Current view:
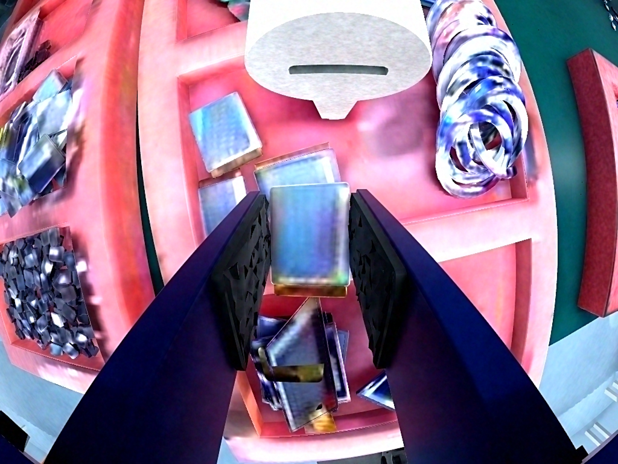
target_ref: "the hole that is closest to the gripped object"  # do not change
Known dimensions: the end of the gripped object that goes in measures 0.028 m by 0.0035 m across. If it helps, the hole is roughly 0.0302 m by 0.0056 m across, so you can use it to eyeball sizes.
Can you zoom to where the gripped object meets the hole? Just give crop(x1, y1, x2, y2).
crop(60, 30, 430, 400)
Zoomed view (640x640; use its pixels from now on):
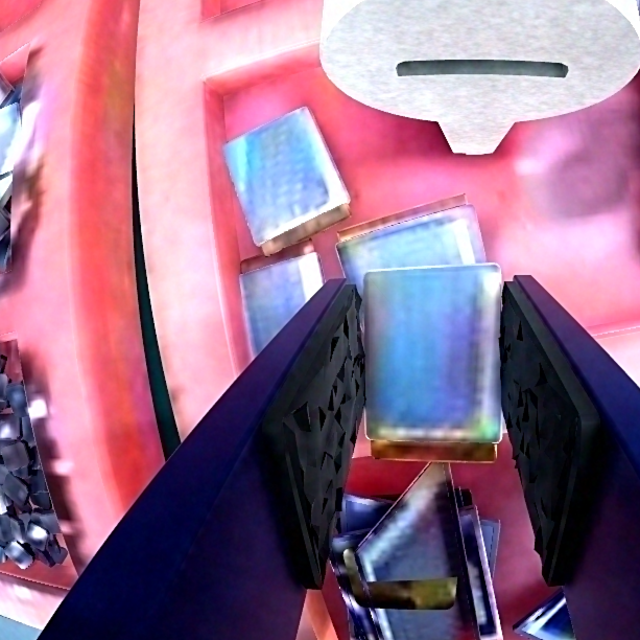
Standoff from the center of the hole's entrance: 33.4 mm
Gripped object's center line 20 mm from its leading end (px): [434, 364]
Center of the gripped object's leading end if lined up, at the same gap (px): [488, 253]

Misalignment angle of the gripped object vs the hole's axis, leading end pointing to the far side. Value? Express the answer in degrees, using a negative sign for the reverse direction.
0

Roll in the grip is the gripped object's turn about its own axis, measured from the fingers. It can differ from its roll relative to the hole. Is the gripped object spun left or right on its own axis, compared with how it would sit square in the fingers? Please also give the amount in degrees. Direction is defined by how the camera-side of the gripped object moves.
2° left
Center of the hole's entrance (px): [483, 67]
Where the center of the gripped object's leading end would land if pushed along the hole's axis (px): [431, 107]

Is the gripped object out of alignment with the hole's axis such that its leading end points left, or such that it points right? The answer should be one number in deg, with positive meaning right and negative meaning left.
0

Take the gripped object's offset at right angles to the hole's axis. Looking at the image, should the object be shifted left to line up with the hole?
No

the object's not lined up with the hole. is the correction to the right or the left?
to the right

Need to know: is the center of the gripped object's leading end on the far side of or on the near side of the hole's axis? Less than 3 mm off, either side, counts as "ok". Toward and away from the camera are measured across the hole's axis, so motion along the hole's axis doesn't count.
Far side
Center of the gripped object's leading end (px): [432, 263]
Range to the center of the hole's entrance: 8.6 cm
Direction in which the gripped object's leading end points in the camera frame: [-0.01, -1.00, -0.09]
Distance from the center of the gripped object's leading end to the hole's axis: 20.2 mm
